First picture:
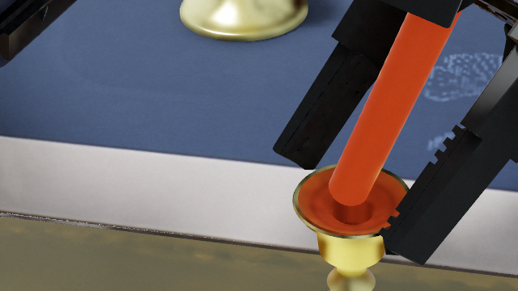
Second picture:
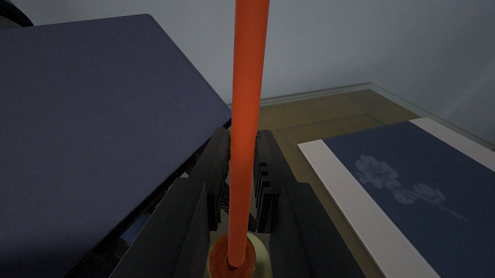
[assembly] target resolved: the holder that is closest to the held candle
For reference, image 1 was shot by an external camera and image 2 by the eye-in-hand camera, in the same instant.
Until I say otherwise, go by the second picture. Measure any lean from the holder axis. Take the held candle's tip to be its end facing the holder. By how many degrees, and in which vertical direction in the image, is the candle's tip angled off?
20.2° down
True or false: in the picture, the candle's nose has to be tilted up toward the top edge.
True
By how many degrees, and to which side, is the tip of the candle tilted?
5.9° to the left
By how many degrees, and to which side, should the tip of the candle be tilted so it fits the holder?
5.9° to the right
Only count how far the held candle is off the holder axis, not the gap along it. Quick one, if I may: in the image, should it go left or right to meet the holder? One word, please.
left
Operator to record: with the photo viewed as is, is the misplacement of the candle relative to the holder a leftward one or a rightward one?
Rightward
